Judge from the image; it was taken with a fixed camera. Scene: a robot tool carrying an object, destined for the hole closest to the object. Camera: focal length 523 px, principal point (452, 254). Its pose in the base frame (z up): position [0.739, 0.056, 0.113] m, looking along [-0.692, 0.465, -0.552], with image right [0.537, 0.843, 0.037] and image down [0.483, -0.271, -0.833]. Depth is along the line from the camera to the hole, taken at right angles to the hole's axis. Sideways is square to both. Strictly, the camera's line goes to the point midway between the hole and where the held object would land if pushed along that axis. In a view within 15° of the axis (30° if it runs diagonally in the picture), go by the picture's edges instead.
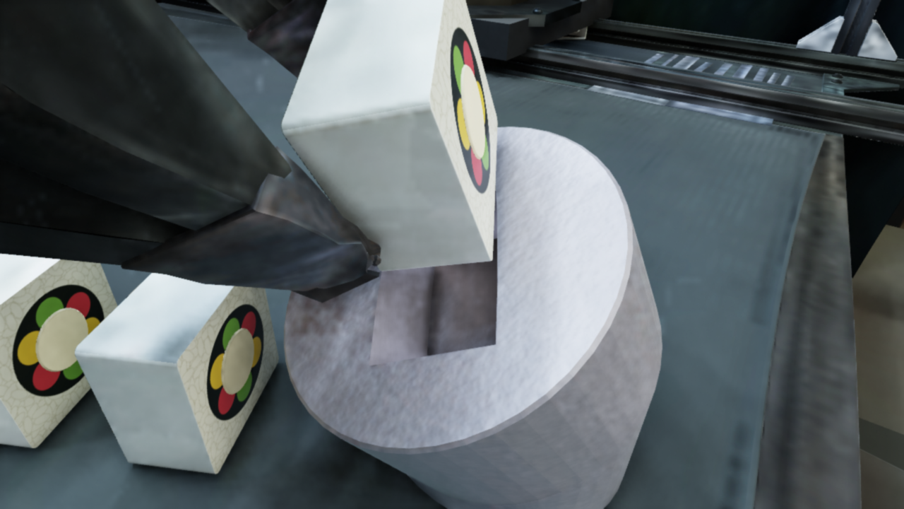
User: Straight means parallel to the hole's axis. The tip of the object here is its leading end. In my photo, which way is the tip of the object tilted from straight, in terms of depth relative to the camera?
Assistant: Away from the camera
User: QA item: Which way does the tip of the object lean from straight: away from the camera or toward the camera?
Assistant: The tip leans 6° away from the camera.
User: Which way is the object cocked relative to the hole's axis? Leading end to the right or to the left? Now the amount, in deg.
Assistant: left, 7 degrees
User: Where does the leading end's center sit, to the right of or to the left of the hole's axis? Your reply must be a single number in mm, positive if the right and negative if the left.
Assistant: +9.4
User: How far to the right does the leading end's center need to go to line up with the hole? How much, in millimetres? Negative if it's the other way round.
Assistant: -9.4
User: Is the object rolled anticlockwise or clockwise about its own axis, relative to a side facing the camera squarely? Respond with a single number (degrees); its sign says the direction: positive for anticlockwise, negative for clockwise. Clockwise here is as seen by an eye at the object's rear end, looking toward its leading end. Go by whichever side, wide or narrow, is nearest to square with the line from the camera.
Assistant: -22
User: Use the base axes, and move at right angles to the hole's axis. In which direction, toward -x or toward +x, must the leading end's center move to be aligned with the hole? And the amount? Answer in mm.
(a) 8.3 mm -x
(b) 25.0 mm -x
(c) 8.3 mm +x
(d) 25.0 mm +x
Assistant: c
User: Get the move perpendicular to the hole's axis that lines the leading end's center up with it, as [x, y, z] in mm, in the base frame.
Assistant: [8.3, -9.2, -5.8]
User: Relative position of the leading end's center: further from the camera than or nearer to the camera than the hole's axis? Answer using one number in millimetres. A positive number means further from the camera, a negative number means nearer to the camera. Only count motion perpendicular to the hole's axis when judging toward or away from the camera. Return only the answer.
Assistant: +9.9
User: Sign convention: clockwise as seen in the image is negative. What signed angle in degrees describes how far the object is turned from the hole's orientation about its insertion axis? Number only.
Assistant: -2
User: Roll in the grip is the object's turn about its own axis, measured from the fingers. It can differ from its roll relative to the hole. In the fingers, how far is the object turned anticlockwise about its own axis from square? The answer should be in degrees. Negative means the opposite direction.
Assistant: -1
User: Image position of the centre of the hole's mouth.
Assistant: (436, 259)
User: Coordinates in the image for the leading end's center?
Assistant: (444, 191)
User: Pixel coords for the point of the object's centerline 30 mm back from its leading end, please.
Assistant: (391, 69)
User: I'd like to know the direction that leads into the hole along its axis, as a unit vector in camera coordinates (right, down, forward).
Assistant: [0.42, 0.56, 0.72]
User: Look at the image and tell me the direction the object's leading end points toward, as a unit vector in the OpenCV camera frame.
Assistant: [0.27, 0.56, 0.78]
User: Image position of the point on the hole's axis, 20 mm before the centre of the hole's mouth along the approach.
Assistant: (385, 195)
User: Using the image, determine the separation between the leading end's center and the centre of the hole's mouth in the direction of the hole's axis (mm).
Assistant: 4.9 mm
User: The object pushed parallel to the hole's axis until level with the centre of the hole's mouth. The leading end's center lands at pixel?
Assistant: (454, 206)
